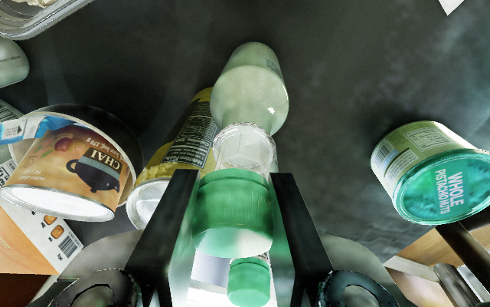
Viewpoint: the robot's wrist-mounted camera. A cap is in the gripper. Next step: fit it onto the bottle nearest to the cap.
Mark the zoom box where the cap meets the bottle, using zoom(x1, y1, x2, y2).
zoom(170, 80, 340, 250)
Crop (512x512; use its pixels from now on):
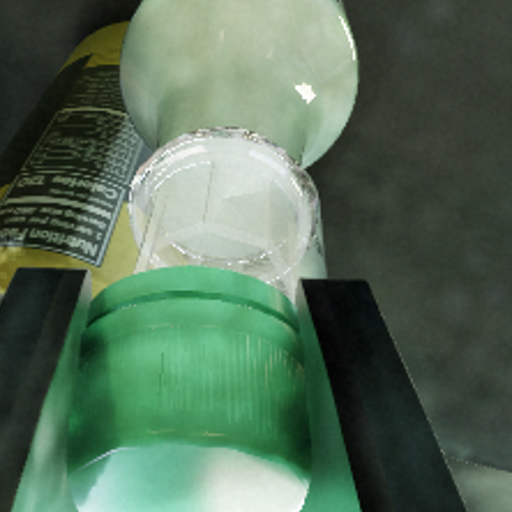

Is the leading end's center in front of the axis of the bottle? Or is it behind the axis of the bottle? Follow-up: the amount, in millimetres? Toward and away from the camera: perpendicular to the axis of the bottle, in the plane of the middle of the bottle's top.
Behind, 0.6 mm

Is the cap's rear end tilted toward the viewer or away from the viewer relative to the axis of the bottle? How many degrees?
Away, 13°

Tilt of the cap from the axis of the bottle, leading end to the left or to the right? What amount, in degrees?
Left, 5°

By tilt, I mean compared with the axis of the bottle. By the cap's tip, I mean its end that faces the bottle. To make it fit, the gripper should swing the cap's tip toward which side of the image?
Right

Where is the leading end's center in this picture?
(193, 334)

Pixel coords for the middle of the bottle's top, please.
(213, 292)

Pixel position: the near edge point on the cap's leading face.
(203, 264)

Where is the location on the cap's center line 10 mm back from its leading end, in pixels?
(190, 415)

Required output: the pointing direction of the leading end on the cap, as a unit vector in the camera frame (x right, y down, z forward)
[0.00, -0.73, 0.68]

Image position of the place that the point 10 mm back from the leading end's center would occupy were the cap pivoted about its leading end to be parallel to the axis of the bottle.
(183, 402)

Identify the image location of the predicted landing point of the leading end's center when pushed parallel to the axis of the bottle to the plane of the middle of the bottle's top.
(198, 294)

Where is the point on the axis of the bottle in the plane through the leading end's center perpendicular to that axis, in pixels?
(208, 332)
